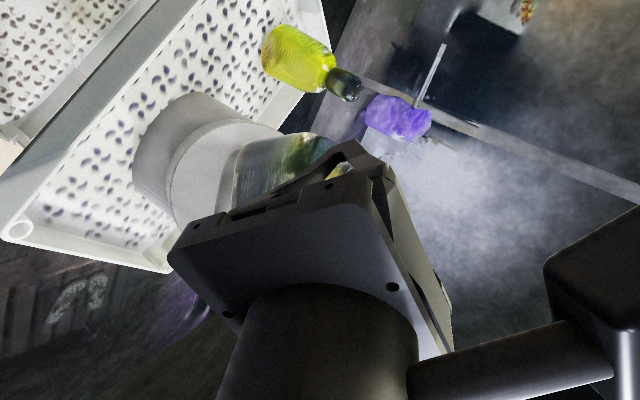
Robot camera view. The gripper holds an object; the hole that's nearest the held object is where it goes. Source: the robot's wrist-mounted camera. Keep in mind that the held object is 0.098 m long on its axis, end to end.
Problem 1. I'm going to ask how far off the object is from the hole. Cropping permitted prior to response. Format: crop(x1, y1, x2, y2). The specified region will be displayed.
crop(160, 90, 330, 260)
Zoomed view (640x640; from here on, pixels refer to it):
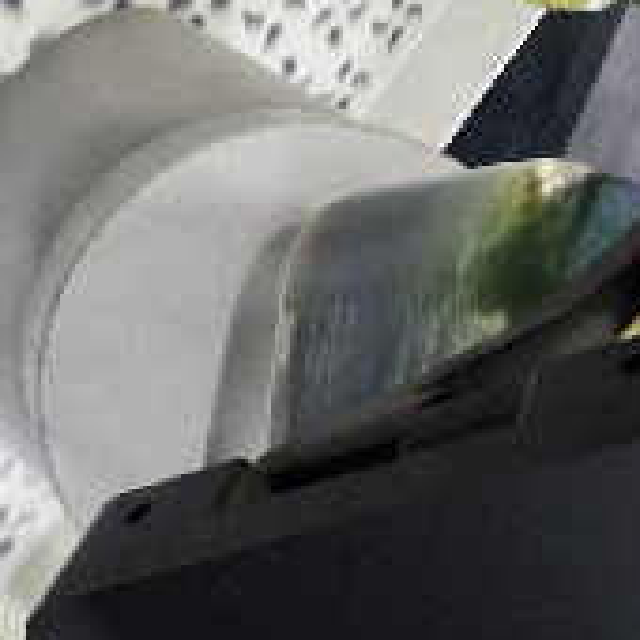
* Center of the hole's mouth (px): (323, 391)
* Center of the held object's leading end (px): (357, 374)
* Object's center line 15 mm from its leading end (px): (405, 374)
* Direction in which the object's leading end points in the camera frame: [-0.68, -0.02, 0.73]
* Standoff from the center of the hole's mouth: 16 mm
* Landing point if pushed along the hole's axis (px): (334, 356)
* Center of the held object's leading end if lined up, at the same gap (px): (345, 412)

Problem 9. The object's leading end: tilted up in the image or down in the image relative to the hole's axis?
Down

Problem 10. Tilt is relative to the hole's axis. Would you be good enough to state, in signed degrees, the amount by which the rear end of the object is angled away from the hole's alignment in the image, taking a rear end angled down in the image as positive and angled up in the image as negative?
-10°

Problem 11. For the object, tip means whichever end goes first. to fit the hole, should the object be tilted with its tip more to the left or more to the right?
right

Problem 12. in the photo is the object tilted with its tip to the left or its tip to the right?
left

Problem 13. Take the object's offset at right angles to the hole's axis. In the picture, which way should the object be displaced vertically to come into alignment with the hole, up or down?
Down

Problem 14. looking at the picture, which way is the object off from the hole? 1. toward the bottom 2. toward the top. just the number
2
